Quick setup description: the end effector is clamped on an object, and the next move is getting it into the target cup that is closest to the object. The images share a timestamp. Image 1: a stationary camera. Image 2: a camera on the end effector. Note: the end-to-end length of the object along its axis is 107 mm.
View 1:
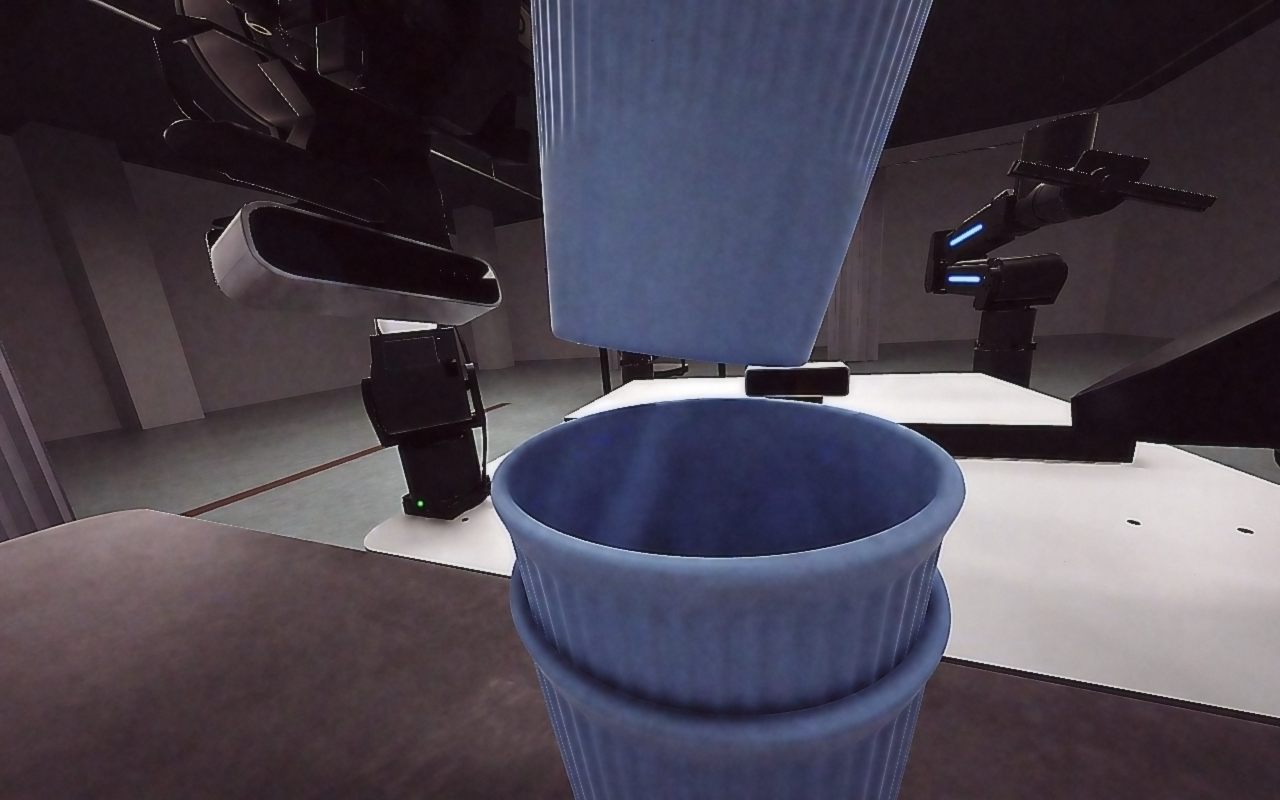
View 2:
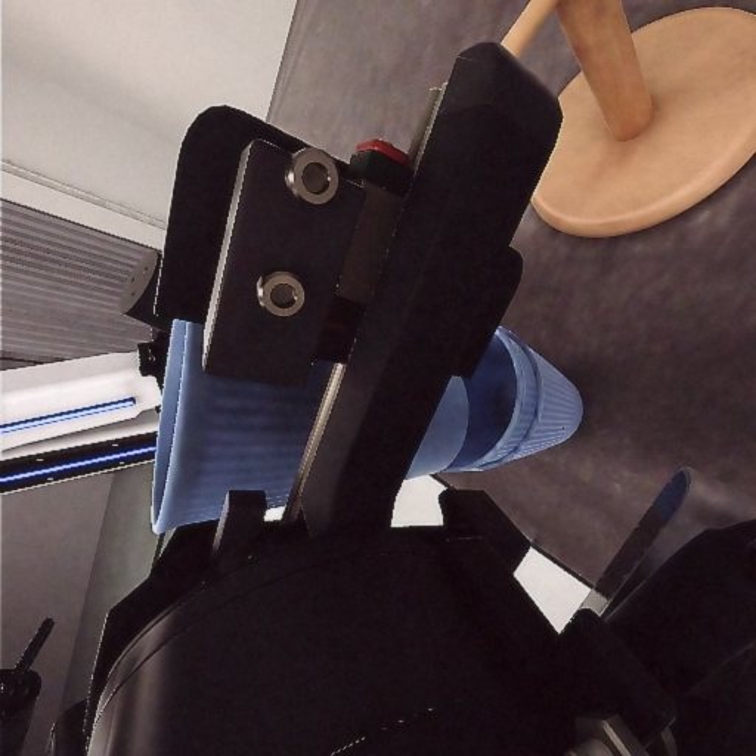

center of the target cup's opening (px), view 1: (703, 440)
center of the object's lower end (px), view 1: (676, 349)
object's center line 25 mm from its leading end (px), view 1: (691, 233)
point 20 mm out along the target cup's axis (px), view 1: (698, 342)
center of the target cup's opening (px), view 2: (444, 390)
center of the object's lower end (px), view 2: (426, 413)
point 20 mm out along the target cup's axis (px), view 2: (420, 386)
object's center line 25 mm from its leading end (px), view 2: (382, 410)
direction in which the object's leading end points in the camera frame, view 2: [0.84, 0.11, 0.54]
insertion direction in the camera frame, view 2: [0.71, 0.13, 0.69]
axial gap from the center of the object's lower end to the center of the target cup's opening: 18.0 mm
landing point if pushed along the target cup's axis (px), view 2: (448, 415)
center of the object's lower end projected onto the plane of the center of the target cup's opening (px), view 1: (680, 425)
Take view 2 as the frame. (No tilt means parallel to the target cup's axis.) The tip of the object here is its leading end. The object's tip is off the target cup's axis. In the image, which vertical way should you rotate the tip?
Down
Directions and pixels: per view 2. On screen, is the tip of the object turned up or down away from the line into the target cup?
up
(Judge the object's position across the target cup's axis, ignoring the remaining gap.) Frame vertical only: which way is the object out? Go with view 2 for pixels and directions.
Toward the bottom
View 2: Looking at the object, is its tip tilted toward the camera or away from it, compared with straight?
toward
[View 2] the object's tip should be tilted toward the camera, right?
no
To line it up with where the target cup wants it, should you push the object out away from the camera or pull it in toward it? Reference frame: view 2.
Push out
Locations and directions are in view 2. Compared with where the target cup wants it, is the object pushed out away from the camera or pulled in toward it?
Pulled in
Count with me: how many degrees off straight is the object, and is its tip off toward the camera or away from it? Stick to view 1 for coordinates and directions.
2 degrees, toward the camera.
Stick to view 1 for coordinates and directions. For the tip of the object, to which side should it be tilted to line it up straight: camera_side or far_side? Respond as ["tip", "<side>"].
["tip", "far_side"]
